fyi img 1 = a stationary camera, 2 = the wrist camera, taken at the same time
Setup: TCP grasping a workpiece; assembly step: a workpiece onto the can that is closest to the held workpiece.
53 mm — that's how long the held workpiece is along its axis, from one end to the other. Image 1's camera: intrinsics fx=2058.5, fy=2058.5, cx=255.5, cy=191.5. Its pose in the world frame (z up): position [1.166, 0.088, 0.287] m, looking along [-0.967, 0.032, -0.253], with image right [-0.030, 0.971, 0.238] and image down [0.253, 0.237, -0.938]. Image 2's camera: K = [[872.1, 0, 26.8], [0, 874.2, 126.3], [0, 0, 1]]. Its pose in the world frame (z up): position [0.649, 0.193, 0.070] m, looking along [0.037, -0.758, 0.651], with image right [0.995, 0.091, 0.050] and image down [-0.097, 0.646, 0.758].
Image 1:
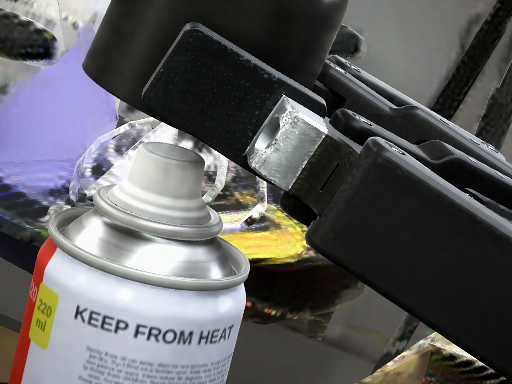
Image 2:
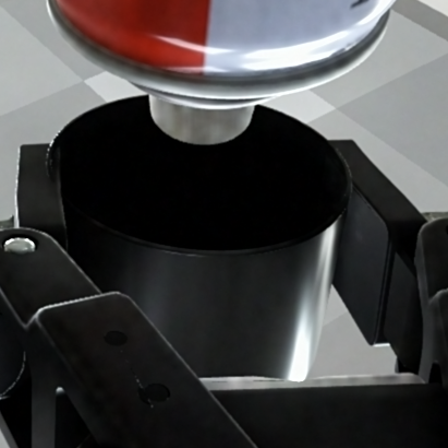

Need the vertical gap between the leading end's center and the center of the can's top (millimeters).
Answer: 10.7

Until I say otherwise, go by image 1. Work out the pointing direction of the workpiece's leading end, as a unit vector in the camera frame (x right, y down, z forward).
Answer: [-0.41, 0.89, 0.20]

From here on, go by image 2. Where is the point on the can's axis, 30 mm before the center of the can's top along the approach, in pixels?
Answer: [188, 235]

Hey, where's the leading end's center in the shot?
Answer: [195, 160]

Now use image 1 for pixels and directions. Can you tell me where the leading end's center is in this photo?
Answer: [182, 109]

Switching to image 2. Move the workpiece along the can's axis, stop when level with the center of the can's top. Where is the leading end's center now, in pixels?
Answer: [200, 114]

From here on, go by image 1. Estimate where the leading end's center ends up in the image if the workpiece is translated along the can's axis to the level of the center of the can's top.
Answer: [172, 151]

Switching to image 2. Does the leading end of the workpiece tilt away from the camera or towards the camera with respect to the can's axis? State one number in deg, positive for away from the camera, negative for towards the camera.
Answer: 11

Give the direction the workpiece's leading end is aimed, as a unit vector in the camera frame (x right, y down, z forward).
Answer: [-0.02, -0.87, -0.50]

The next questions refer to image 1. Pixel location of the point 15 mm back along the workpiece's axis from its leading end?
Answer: [208, 53]

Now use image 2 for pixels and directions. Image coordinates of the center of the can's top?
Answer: [200, 114]

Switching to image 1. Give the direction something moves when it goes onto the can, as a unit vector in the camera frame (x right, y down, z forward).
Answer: [-0.24, 0.94, 0.25]

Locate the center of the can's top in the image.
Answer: [172, 151]

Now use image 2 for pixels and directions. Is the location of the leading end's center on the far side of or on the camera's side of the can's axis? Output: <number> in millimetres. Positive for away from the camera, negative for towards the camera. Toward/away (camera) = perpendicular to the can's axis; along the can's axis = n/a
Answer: 0.0

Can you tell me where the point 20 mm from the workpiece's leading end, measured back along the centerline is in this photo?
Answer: [187, 251]
